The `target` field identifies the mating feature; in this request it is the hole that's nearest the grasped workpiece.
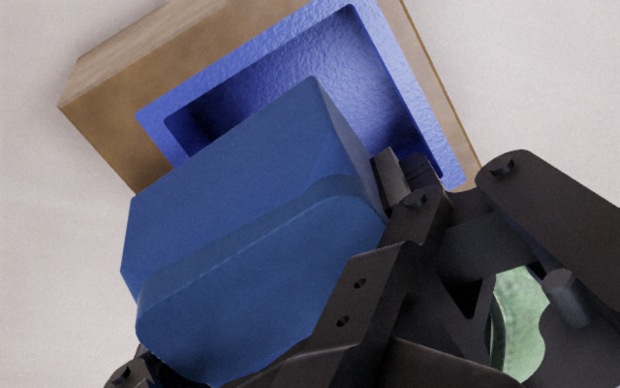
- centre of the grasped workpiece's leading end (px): [281, 215]
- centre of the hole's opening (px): [308, 150]
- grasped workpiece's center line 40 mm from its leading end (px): [299, 309]
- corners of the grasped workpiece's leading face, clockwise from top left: [122, 199], [313, 71], [425, 230], [257, 327]
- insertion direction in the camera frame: [-0.14, -0.53, 0.83]
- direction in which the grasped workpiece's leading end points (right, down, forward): [-0.14, -0.55, 0.82]
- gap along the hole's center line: 16.2 mm
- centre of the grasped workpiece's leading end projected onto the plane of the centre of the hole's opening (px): [276, 187]

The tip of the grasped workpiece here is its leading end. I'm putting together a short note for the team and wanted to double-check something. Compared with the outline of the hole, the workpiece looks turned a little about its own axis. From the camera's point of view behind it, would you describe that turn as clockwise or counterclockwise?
Counterclockwise

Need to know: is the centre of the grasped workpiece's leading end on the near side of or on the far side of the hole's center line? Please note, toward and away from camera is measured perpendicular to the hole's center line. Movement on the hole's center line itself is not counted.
far side

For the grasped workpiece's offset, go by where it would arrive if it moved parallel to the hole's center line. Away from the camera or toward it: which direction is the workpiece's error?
Away from the camera.

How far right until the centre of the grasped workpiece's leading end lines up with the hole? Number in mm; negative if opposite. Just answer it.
+12.3

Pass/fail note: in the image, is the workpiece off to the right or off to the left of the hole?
Off to the left

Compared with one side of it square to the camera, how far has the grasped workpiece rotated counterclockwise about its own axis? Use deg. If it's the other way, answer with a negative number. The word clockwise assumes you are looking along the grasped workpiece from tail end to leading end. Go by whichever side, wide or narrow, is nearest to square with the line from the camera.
+26
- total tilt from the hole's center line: 1 degree
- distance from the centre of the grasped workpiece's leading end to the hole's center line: 16.3 mm
